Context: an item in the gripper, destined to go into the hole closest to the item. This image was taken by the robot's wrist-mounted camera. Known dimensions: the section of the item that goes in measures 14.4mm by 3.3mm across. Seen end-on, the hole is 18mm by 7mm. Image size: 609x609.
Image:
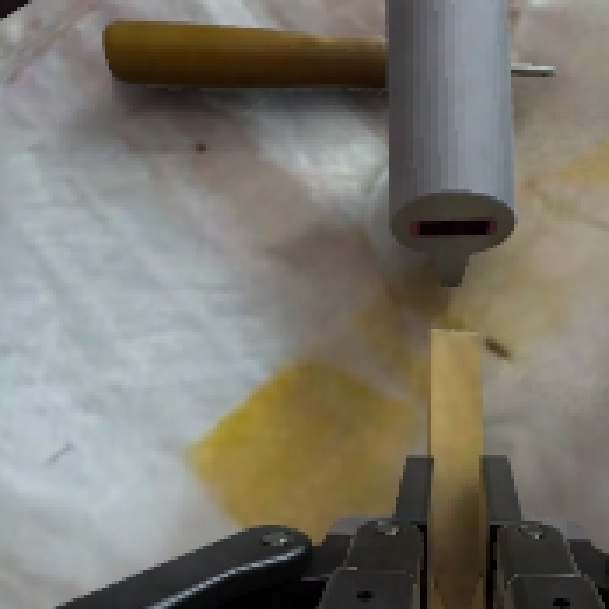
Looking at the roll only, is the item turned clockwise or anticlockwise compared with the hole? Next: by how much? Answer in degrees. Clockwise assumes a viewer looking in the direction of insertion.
Can't tell exactly from this view: probably between 19.0 degrees clockwise and 9.0 degrees anticlockwise. A closer look or another angle would help.
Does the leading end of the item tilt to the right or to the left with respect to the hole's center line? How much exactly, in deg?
Right, 0.8 degrees
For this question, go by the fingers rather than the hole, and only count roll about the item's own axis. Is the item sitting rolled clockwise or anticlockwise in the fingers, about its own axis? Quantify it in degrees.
Unclear from this view: probably between 22.0 degrees clockwise and 6.0 degrees anticlockwise. I'd look again from closer, or from another side.
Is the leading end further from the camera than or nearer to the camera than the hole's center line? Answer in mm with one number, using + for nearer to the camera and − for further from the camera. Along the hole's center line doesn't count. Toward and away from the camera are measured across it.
-9
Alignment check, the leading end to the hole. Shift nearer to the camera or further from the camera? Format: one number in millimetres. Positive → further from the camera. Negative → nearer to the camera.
-9
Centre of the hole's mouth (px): (452, 227)
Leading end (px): (453, 331)
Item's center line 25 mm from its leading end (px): (455, 427)
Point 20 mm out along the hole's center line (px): (455, 306)
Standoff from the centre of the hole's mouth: 23 mm
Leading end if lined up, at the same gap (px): (455, 318)
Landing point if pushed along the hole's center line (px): (451, 246)
